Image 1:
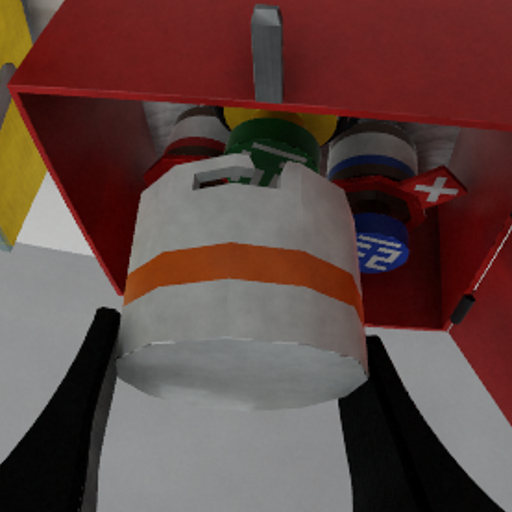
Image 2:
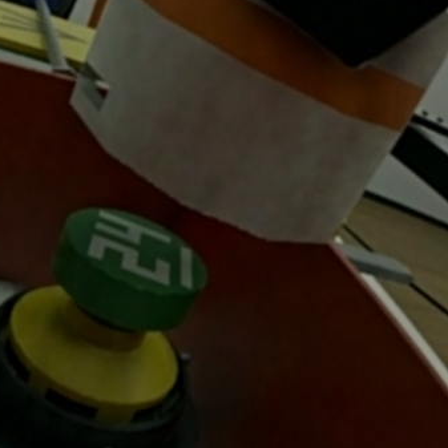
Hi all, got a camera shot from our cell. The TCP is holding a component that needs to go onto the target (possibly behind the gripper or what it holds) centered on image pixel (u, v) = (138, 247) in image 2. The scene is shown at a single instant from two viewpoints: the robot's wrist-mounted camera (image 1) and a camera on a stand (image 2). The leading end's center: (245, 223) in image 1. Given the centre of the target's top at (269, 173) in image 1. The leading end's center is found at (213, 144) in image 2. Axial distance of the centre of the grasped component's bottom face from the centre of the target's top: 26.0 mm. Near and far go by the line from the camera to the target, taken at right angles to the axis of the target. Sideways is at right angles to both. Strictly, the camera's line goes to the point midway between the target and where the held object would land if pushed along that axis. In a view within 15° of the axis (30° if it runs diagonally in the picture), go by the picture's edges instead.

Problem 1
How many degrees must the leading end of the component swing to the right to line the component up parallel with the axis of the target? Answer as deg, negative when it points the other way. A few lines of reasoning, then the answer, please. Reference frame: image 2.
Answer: Leading end at (213, 144)
30 mm back along its center line: (277, 18)
If it were straight, that would be at (269, 12)
The difference has a component of 9.3 px to the right
At about 5.18 px/mm, that's 9.3 / 5.18 = 1.8 mm
Its rear end leans asin(1.8 / 30) = 3° that way, so its leading end points to the left
=> 3

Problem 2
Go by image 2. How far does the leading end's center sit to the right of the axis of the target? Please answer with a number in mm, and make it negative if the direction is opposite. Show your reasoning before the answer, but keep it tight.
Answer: Leading end at (213, 144), target at (138, 247)
Gap along the axis ≈ 26.0 mm
Pushed straight on, it lands at (166, 247)
Its miss has a component of 26.1 px to the right
Scale that way ≈ 4.54 px/mm
Offset = 26.1 / 4.54 = 5.7 mm
=> 5.7

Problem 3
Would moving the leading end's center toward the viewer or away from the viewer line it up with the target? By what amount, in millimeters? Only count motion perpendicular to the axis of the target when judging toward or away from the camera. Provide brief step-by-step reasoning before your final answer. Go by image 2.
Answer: Image 2: leading end at (213, 144), target at (138, 247)
Image 1: leading end at (245, 223), target at (269, 173)
Let g be the gap along the axis, d the offset away from image 2's camera, and s the offset to the right in image 2
s ≈ 5.7 mm
In image 2 it looks 26.3 mm out along the axis: 0.91 g + 0.42 d - 0.01 s = 26.3
In image 1 it looks -4.3 mm across the axis (right is positive): -0.95 d + 0.33 s = -4.3
Solving: g = 26.0 mm, d = 6.5 mm
=> toward, 6.5 mm

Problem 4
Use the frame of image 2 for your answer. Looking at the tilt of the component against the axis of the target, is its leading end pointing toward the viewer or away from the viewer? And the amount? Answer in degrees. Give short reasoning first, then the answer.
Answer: If it were straight, the component would be seen about 76° from end-on
It's seen about 69° from end-on
Its rear end leans 76 - 69 = 7° toward the viewer, so its leading end points away from the viewer
=> away, 7 degrees

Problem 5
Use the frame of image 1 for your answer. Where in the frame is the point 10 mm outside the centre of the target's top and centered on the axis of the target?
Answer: (265, 197)

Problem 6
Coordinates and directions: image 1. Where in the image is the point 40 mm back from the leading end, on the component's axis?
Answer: (241, 352)

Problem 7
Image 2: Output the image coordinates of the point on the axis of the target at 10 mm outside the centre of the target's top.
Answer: (155, 207)

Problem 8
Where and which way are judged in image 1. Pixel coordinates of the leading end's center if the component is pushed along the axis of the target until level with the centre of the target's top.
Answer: (258, 156)
